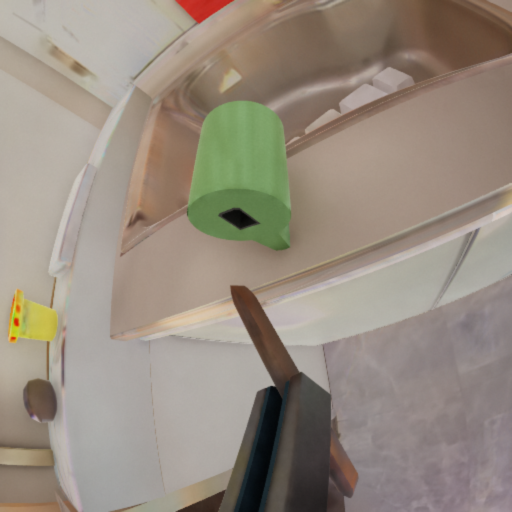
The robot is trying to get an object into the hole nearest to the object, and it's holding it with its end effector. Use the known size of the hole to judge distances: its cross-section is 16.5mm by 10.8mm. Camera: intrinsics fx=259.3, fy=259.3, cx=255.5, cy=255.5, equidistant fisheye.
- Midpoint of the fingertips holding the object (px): (293, 395)

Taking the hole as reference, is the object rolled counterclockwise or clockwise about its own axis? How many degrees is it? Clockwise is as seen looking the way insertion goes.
0.4° counterclockwise

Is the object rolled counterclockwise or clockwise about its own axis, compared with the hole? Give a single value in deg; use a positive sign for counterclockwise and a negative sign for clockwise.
0.4
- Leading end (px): (237, 285)
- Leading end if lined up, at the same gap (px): (237, 285)

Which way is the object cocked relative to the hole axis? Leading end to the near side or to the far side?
Far side

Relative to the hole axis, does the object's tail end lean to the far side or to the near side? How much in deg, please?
4.7° to the near side

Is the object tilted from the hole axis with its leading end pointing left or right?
Left

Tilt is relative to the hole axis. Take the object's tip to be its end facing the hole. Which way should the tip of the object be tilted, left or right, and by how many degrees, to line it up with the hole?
Right, 27.2 degrees

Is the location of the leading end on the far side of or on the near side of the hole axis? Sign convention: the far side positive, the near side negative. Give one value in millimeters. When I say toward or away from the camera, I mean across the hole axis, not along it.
0

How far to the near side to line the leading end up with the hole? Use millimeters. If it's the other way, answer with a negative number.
0
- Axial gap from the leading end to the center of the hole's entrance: 34 mm
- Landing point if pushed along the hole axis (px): (238, 219)
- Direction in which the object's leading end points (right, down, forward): [-0.46, -0.81, 0.36]
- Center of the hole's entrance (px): (238, 219)
